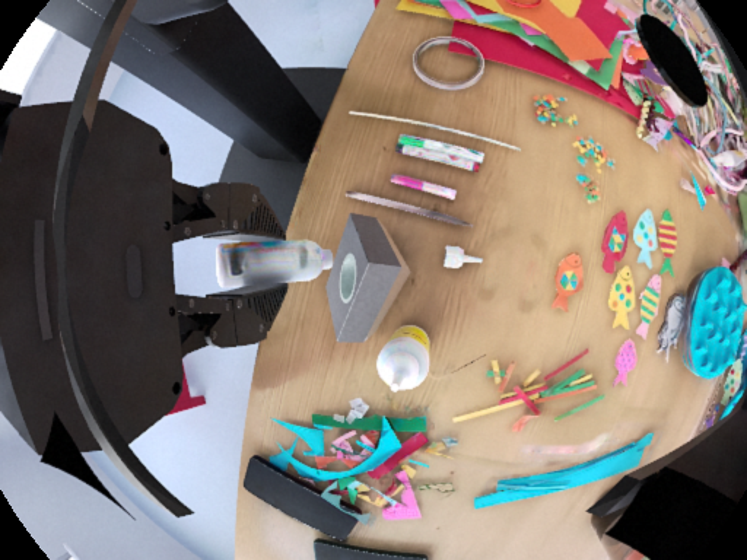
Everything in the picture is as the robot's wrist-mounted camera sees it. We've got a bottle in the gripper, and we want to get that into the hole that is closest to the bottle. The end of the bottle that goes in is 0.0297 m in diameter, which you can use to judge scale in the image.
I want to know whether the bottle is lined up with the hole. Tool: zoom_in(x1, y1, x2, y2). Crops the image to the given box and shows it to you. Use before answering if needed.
zoom_in(170, 150, 380, 360)
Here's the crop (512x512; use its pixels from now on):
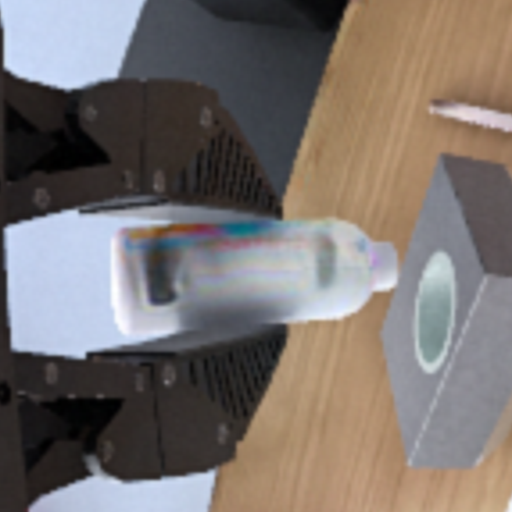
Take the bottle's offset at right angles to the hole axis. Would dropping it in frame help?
Yes
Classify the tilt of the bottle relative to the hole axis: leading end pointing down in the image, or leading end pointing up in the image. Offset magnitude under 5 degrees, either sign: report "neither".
Up
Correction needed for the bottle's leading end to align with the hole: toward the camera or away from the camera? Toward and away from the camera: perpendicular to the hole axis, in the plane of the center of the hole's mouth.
Toward
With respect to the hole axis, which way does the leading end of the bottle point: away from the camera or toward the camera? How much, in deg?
Away, 11 degrees
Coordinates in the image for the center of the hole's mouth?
(433,312)
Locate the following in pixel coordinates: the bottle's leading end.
(388,265)
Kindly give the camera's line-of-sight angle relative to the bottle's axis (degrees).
64 degrees
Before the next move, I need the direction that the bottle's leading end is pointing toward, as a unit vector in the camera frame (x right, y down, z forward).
[0.83, -0.08, 0.56]
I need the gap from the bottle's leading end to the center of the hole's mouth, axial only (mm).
12.7 mm
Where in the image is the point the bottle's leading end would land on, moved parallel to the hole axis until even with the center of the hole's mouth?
(425,269)
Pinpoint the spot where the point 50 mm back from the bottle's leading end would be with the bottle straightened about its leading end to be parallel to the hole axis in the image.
(233,247)
